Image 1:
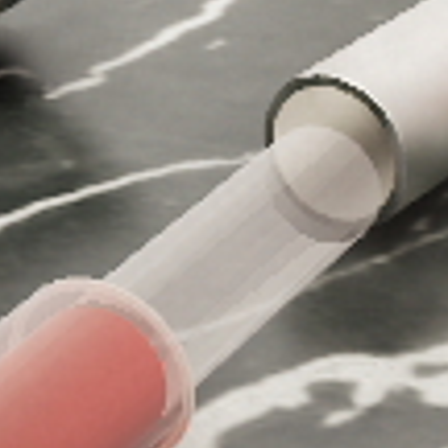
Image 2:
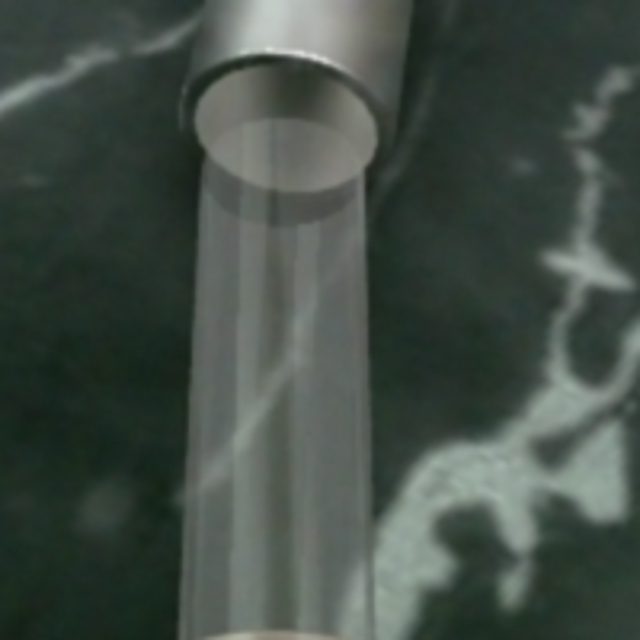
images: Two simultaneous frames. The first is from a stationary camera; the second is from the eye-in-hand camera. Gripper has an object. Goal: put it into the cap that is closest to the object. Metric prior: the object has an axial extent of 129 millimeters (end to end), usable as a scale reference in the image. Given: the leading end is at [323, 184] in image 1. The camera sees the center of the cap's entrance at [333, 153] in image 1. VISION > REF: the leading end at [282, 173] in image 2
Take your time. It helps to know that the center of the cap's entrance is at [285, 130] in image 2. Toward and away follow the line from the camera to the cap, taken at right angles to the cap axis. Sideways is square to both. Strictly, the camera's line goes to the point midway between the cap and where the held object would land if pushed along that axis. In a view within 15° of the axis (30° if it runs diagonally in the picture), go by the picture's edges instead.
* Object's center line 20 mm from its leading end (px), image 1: [210, 281]
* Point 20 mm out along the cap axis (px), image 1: [193, 243]
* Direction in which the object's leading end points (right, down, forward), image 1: [0.46, -0.43, 0.77]
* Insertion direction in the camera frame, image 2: [0.13, -0.75, 0.65]
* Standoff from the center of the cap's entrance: 2 mm
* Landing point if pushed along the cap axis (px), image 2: [286, 152]
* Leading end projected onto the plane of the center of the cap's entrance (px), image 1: [335, 176]

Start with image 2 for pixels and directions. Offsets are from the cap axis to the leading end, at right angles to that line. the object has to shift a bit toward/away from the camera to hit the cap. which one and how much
toward, 2 mm

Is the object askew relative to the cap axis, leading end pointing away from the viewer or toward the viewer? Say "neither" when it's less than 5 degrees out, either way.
neither

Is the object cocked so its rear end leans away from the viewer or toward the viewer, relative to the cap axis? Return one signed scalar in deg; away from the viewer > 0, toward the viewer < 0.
-1
